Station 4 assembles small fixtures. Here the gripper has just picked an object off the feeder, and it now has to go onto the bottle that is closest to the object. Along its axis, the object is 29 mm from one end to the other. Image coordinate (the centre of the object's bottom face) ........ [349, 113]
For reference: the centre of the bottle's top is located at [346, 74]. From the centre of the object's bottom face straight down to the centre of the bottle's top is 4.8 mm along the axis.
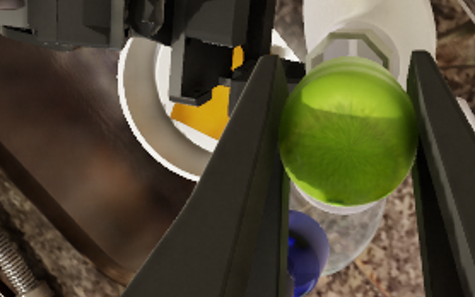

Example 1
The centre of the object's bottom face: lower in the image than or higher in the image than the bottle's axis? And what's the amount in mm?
8.0 mm lower
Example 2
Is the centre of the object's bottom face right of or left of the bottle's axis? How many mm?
1.4 mm right
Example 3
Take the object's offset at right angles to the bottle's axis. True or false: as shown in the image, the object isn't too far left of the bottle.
True
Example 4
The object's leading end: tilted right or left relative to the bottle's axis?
left
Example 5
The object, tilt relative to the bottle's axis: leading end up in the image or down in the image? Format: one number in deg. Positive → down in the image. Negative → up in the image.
4
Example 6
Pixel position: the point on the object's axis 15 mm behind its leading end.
[349, 129]
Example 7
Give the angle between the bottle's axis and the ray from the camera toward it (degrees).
16
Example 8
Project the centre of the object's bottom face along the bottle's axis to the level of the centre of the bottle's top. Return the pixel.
[353, 107]
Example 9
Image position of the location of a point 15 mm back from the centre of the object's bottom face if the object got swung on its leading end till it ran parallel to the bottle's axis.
[335, 134]
